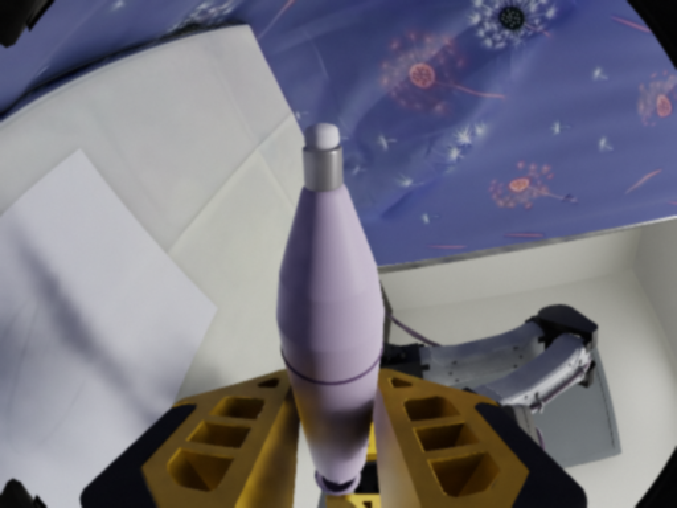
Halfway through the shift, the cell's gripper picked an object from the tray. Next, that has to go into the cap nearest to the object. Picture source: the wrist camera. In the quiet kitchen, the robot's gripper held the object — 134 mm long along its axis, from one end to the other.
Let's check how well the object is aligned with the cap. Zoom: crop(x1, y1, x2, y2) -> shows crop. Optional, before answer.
crop(250, 368, 390, 508)
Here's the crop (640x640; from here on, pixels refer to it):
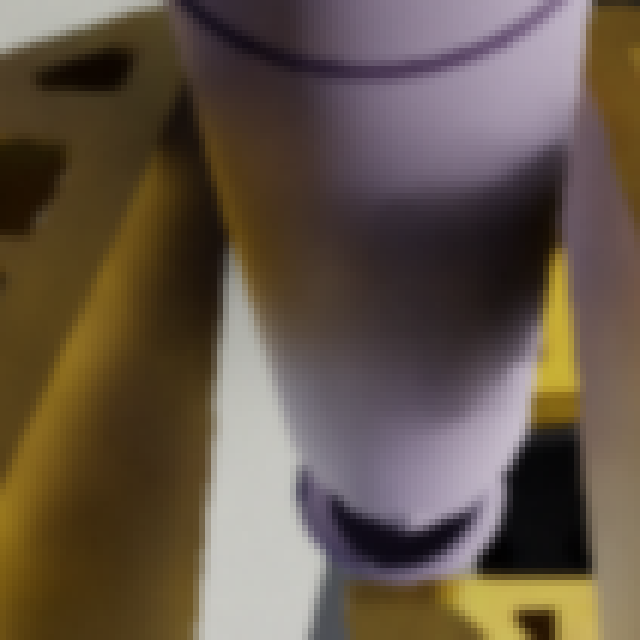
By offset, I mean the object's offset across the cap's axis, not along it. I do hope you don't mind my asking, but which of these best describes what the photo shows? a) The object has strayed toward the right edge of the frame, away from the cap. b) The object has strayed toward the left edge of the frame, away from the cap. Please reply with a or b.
a
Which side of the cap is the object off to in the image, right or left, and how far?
Right, 4 mm
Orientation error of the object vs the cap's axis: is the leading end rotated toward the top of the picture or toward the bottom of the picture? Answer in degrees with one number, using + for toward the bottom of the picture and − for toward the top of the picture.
10.7
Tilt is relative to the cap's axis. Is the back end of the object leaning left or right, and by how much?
Right, 7.6°
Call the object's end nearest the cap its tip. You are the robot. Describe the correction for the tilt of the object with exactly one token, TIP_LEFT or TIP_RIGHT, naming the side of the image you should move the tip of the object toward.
TIP_RIGHT
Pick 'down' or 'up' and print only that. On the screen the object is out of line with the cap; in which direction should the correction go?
down
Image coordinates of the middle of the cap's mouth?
(392, 487)
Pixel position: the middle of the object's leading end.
(409, 453)
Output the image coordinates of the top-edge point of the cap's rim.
(392, 407)
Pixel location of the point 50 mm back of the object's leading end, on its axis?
(396, 244)
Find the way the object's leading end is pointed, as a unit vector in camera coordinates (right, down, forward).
[0.02, 0.83, 0.56]
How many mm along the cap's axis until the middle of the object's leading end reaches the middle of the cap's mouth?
Unclear when looking along the axis: about 7 to 25 mm. A side view would settle it.
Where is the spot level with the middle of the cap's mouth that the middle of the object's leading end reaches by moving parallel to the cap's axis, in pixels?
(432, 468)
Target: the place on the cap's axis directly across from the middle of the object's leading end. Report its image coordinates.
(365, 474)
